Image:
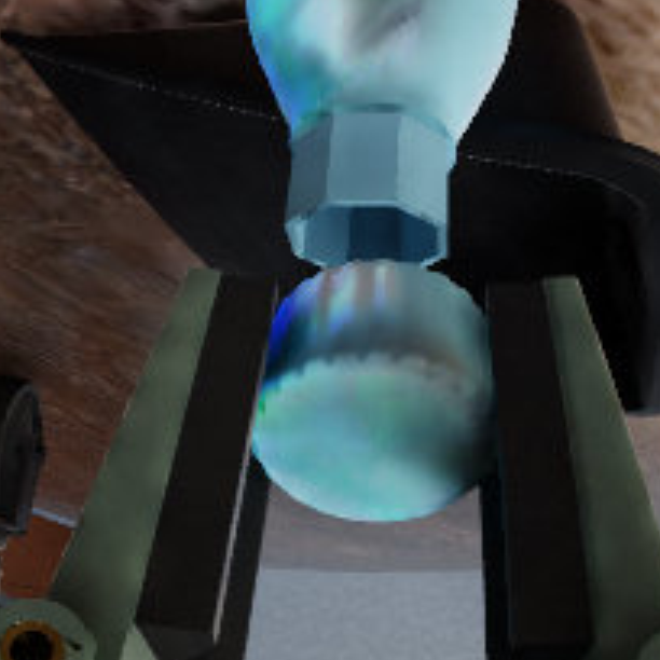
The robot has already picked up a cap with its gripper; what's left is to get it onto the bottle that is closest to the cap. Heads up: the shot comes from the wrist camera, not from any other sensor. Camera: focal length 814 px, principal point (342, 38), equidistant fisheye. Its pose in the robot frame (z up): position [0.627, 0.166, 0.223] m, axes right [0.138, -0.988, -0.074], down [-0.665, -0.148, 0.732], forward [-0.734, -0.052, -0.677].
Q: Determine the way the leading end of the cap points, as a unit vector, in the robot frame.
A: [-0.50, -0.08, -0.86]

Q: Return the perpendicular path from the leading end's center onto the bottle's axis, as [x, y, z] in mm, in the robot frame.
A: [-3.8, 2.3, 0.0]

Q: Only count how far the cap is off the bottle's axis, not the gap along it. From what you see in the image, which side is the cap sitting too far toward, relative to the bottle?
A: The right

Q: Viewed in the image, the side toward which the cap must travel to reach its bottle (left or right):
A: Left

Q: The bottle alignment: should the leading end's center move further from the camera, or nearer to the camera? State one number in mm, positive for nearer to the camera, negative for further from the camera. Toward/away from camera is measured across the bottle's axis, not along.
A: -3.4

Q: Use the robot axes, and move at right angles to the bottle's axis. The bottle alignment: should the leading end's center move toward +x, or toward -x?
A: -x

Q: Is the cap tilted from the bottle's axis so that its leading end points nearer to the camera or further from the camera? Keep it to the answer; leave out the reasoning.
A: further
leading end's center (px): (379, 351)
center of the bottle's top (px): (367, 241)
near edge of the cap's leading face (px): (386, 257)
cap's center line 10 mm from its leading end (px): (377, 397)
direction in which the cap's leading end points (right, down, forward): [0.07, -0.28, 0.96]
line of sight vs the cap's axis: 39 deg
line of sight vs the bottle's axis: 61 deg
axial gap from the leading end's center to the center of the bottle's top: 19.5 mm
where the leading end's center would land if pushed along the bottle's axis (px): (386, 231)
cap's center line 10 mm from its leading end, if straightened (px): (375, 418)
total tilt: 31 deg
